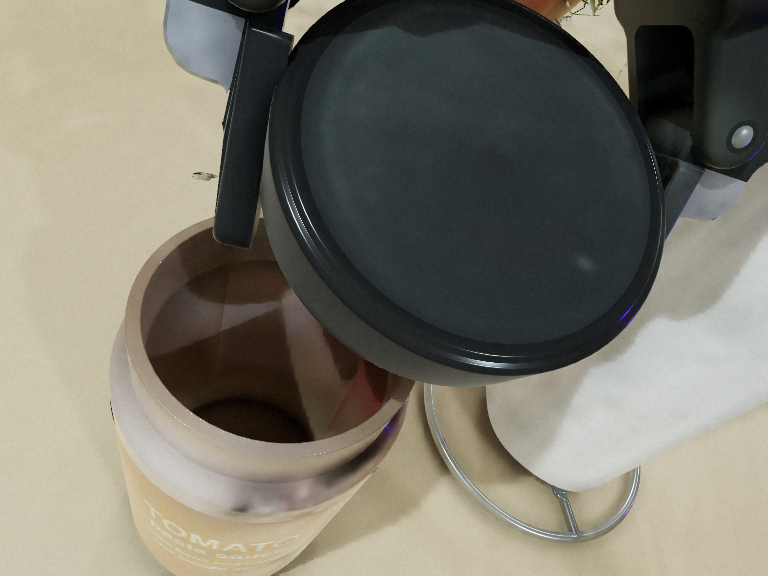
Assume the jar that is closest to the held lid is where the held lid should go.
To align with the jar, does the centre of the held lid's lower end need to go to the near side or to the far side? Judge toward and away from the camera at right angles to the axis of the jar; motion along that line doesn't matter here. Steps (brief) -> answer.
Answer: Leading end at [449, 200], jar at [287, 313]
Gap along the axis ≈ 35.0 mm
Pushed straight on, it lands at [392, 301]
Its miss has a component of 53.4 px to the far side
Scale that way ≈ 3.27 px/mm
Offset = 53.4 / 3.27 = 16.3 mm
Final answer: Near side
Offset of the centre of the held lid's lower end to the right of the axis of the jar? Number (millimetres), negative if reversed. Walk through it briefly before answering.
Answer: Leading end at [449, 200], jar at [287, 313]
Gap along the axis ≈ 35.0 mm
Pushed straight on, it lands at [392, 301]
Its miss has a component of 91.1 px right
Scale that way ≈ 4.18 px/mm
Offset = 91.1 / 4.18 = 21.8 mm
Final answer: 21.8
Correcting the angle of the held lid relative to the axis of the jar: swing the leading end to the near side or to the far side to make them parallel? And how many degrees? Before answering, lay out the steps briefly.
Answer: If it were straight, the held lid would be seen about 55° from end-on
It's seen about 35° from end-on
Its tail end leans 55 - 35 = 20° to the near side, so its leading end points to the far side
Final answer: Near side, 20°
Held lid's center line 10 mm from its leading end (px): [471, 176]
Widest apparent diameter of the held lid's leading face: 372 px
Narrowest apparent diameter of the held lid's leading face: 314 px
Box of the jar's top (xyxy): [125, 209, 422, 458]
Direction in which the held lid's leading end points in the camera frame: [-0.28, 0.27, 0.92]
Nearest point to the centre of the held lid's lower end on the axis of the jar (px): [321, 202]
